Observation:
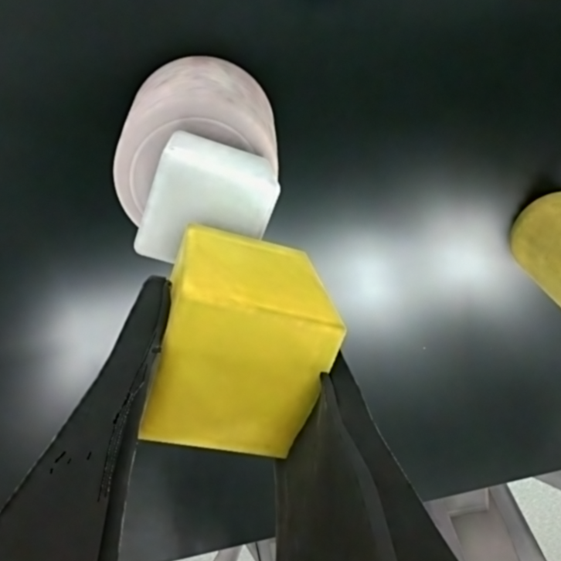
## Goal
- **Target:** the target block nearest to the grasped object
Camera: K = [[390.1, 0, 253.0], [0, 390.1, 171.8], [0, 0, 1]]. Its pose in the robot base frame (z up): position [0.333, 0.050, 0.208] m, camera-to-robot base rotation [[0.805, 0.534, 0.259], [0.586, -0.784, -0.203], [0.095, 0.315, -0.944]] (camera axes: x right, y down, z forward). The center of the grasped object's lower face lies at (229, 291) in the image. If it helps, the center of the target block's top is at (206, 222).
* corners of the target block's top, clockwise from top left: (165, 150), (282, 188), (243, 284), (132, 255)
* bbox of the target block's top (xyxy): [132, 150, 282, 284]
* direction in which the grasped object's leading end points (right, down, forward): [-0.12, -0.27, 0.96]
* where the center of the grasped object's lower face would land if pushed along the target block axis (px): (229, 284)
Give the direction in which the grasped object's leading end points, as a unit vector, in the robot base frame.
[0.01, -0.06, -1.00]
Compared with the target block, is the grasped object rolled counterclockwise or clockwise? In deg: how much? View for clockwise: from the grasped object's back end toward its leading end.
2° counterclockwise
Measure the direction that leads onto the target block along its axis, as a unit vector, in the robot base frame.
[0.00, 0.00, -1.00]
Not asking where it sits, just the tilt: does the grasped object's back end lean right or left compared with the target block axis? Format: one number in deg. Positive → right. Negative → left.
2
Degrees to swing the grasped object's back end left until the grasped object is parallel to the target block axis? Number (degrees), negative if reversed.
2
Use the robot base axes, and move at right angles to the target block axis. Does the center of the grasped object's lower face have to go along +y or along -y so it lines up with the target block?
+y
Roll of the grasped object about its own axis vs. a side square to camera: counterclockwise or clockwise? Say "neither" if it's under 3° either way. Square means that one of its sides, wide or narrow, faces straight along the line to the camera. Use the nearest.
clockwise
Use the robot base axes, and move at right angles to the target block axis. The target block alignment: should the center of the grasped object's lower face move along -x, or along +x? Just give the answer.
-x
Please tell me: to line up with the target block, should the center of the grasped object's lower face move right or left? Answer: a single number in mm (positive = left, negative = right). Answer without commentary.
6
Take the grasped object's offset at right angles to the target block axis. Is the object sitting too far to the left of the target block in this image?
No
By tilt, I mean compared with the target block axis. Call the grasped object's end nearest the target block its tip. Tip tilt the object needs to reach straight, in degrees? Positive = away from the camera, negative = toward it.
-3°
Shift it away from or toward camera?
Toward
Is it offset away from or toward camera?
Away
